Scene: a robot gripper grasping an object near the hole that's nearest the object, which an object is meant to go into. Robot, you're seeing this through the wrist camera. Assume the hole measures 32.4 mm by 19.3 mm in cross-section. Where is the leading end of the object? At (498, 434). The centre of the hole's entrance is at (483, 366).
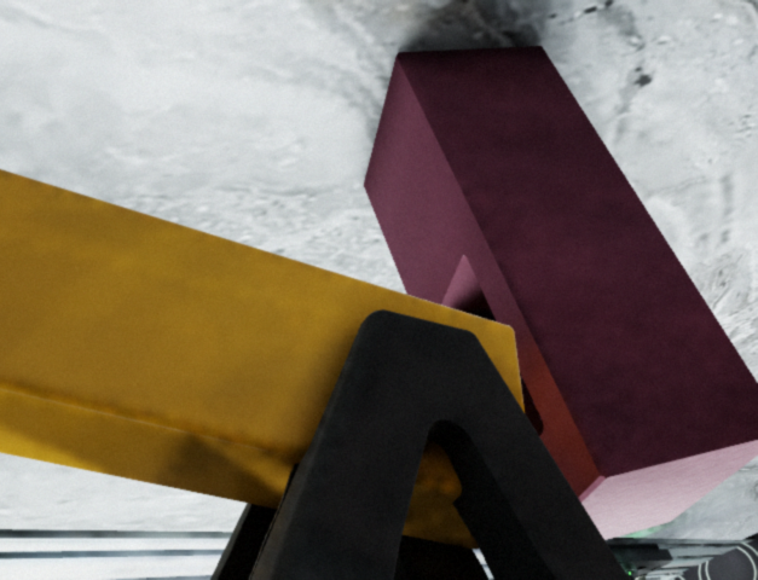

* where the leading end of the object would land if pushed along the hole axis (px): (552, 422)
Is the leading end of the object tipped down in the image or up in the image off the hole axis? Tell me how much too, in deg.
down, 23.4°
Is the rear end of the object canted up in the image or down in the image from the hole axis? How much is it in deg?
up, 23.4°
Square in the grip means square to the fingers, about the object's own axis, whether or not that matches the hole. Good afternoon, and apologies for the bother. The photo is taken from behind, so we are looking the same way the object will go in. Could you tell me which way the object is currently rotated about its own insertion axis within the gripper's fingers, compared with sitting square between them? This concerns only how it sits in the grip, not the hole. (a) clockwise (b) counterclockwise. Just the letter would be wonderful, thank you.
b
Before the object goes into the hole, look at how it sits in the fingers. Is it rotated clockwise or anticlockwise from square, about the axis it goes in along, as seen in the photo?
It's rotated anticlockwise from square.
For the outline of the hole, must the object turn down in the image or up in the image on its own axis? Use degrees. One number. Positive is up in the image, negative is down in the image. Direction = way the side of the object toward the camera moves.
-1.0
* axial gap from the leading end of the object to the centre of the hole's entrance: 9 mm
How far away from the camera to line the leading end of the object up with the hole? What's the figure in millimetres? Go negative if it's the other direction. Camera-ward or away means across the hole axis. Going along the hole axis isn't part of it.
18
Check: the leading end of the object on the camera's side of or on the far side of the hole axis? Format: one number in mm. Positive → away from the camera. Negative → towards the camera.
-18
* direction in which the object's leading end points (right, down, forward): [0.91, 0.28, 0.31]
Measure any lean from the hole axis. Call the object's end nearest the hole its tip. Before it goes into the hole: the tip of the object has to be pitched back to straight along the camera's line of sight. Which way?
Toward the lens
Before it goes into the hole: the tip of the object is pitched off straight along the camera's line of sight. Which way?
Away from the lens
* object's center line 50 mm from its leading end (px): (129, 339)
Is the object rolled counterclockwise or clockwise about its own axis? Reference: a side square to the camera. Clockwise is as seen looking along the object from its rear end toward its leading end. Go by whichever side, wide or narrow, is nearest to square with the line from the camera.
counterclockwise
